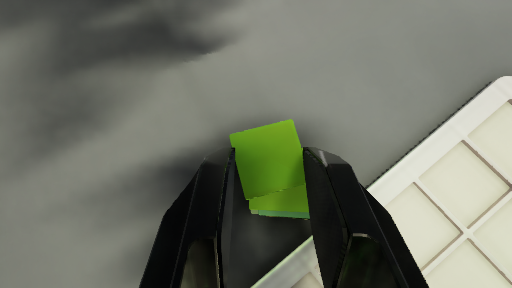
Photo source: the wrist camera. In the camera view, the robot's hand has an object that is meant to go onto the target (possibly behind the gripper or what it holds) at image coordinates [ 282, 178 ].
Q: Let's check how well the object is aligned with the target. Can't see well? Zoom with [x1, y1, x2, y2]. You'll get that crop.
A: [190, 70, 370, 250]
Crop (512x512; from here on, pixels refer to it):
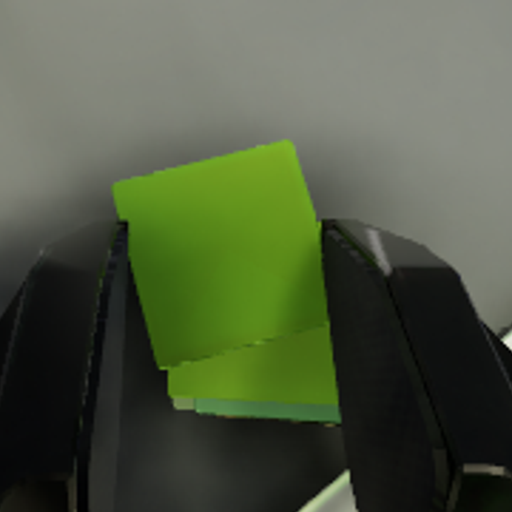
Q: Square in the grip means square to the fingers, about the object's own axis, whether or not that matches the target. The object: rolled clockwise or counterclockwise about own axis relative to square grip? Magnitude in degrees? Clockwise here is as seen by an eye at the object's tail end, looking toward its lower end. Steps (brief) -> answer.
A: Across its lower end, its midline runs from [134, 278] to [314, 230]
Square in the fingers, that would run from [131, 250] to [319, 257]
So it's rolled about 17° counterclockwise
Answer: Counterclockwise, 17 deg
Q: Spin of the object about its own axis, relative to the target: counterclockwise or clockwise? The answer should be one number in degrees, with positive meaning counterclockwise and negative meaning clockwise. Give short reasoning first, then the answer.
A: Across its lower end, its midline runs from [134, 278] to [314, 230]
Matched to the target, that would run from [131, 249] to [319, 258]
So it's rolled about 18° counterclockwise
Answer: 18
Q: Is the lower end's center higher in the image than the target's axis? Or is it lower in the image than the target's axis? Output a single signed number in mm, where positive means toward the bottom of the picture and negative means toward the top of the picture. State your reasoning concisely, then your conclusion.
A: Lower end at [225, 254], target at [261, 308]
Gap along the axis ≈ 6.3 mm
Pushed straight on, it lands at [227, 261]
Its miss has a component of 46.9 px toward the top of the picture
Scale that way ≈ 6.7 px/mm
Offset = 46.9 / 6.7 = 7.0 mm
Answer: -7.0
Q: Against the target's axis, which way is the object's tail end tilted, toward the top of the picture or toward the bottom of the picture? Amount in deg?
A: Unclear from this view: somewhere between 26 deg up and 4 deg down. A closer look or another angle would help.
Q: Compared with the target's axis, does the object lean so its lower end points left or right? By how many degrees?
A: Unclear from this view: somewhere between 33 deg left and 2 deg left. I'd look again from closer, or from another side.
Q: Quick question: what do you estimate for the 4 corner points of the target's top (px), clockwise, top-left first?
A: [175, 217], [354, 221], [354, 406], [166, 398]
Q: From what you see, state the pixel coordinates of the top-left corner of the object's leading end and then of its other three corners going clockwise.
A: [111, 189], [288, 144], [343, 320], [158, 371]
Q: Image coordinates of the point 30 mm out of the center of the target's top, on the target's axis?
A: [262, 276]
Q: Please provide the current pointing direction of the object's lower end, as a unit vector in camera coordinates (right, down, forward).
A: [-0.03, 0.23, 0.97]
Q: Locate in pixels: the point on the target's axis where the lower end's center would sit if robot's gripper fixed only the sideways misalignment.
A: [261, 303]
